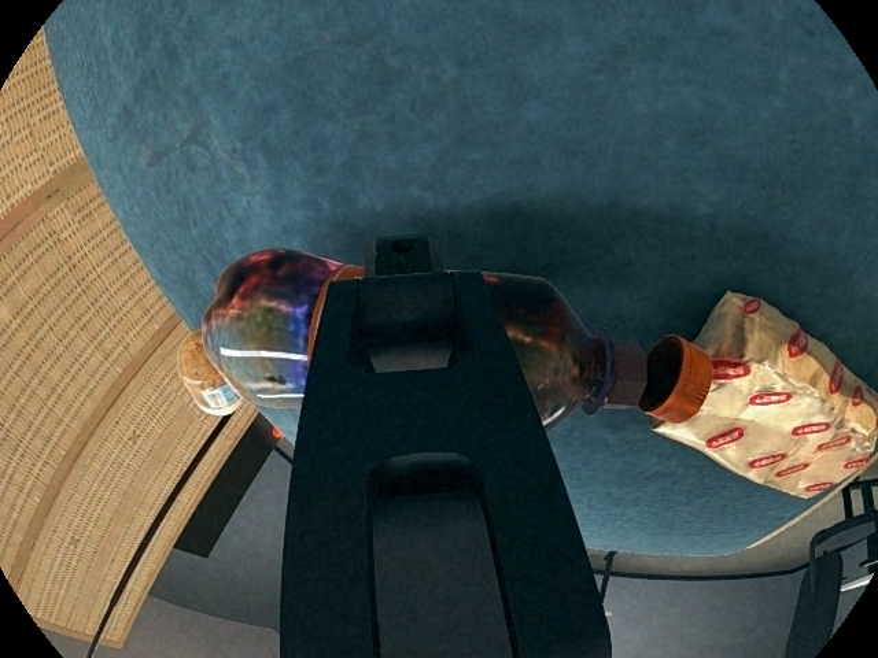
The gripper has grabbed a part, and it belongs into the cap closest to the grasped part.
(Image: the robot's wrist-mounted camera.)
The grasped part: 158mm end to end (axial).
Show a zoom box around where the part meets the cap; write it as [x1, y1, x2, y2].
[470, 270, 720, 520]
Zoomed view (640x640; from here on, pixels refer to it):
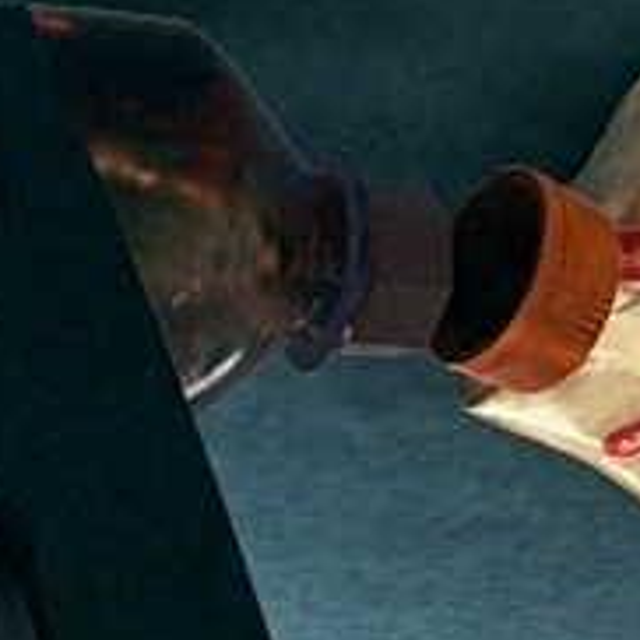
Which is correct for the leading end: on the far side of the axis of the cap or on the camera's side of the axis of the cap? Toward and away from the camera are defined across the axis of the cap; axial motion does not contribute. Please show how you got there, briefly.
Leading end at [412, 272], cap at [481, 263]
Gap along the axis ≈ 8.4 mm
Pushed straight in, it lands at [456, 292]
Its miss has a component of 11.9 px away from the camera
Scale that way ≈ 3.24 px/mm
Offset = 11.9 / 3.24 = 3.7 mm
Final answer: Far side
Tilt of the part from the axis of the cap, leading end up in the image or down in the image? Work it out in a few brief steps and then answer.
Leading end at [412, 272]
30 mm back along its center line: [221, 250]
If it were straight, that would be at [235, 194]
The difference has a component of 56.2 px down in the image
At about 7.29 px/mm, that's 56.2 / 7.29 = 7.7 mm
Its rear end leans asin(7.7 / 30) = 15° that way, so its leading end points up in the image
Final answer: Up
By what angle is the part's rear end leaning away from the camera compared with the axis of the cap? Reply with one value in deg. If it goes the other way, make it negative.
-3
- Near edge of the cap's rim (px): [526, 282]
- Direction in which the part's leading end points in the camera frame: [0.99, 0.13, -0.09]
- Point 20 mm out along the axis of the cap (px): [371, 212]
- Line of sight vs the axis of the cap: 60 degrees
